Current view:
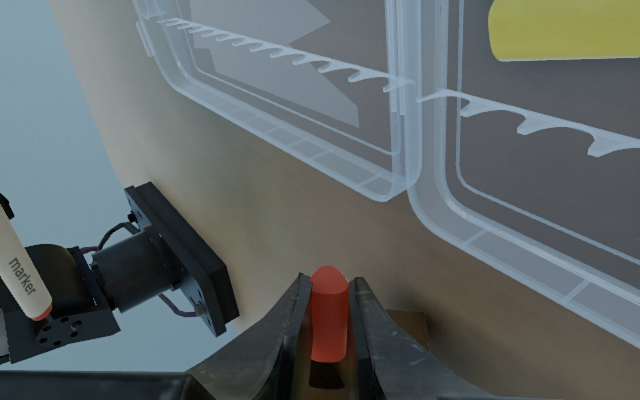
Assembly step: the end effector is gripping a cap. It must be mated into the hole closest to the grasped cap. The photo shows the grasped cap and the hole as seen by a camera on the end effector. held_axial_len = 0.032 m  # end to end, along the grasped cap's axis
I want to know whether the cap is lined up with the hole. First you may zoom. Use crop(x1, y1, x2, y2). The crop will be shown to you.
crop(230, 240, 390, 400)
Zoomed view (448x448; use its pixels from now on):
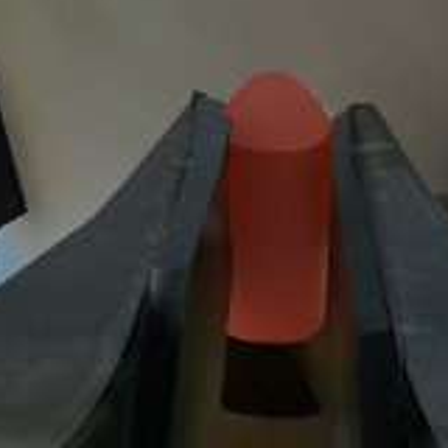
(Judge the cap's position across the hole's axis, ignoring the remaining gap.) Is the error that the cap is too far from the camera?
Yes
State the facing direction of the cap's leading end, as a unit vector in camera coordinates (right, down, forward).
[0.00, 0.79, 0.61]
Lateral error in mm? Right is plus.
-1.4 mm
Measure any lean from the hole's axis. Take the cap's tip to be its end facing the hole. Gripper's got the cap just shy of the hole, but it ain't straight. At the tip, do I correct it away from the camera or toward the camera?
Away
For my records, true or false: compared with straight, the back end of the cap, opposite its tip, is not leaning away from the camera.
False
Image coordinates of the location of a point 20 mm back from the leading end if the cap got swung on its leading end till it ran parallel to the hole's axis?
(288, 222)
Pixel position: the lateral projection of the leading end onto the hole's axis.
(275, 328)
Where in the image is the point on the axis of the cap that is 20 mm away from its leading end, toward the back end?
(272, 190)
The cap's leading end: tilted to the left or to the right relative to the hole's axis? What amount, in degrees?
7° right
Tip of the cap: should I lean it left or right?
Left.
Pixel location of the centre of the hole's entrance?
(270, 350)
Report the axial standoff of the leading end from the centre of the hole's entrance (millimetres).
6.3
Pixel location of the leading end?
(270, 301)
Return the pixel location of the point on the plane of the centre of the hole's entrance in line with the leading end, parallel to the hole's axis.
(265, 323)
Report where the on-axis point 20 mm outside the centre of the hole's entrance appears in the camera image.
(288, 277)
